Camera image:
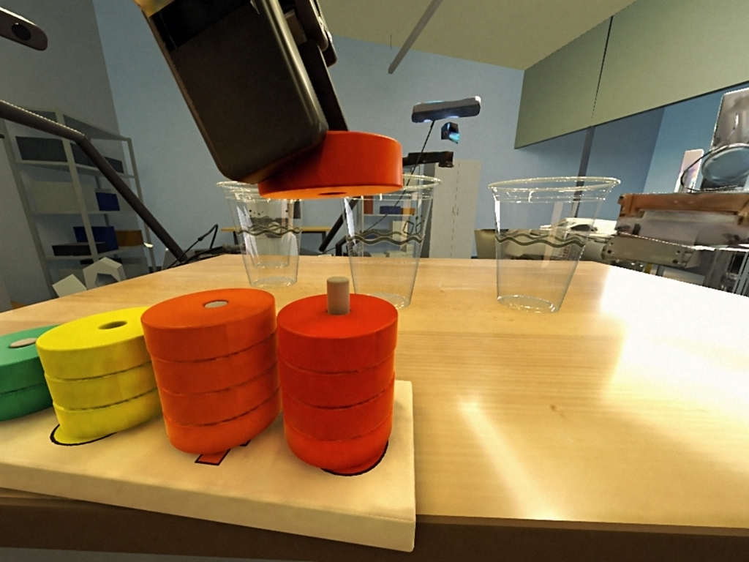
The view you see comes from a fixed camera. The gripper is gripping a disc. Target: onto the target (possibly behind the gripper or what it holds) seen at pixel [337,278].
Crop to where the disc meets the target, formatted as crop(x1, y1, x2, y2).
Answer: crop(230, 110, 440, 320)
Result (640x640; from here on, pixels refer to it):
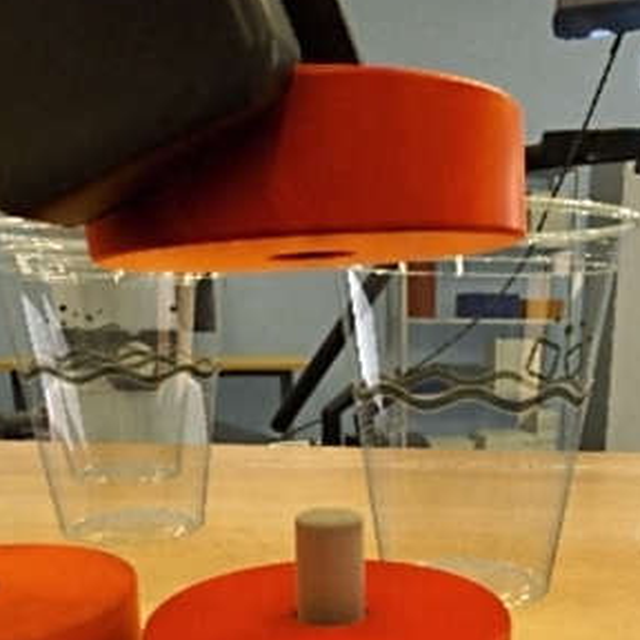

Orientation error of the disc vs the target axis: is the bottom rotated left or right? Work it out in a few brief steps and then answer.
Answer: Bottom at (316, 256)
10 mm back along its center line: (304, 132)
If it were straight, that would be at (313, 132)
The difference has a component of 9.4 px left
At about 11.96 px/mm, that's 9.4 / 11.96 = 0.8 mm
Its top leans asin(0.8 / 10) = 5° that way, so its bottom points right
So: Right

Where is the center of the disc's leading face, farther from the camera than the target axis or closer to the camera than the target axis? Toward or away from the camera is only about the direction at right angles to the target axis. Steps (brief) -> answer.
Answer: Bottom at (316, 256), target at (328, 514)
Gap along the axis ≈ 23.9 mm
Pushed straight on, it lands at (322, 520)
Its miss has a component of 6.7 px closer to the camera
Scale that way ≈ 2.53 px/mm
Offset = 6.7 / 2.53 = 2.6 mm
So: Closer

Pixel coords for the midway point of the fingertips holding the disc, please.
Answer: (260, 209)

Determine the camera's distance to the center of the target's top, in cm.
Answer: 8.0 cm

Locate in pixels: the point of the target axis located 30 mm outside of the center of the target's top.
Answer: (322, 186)
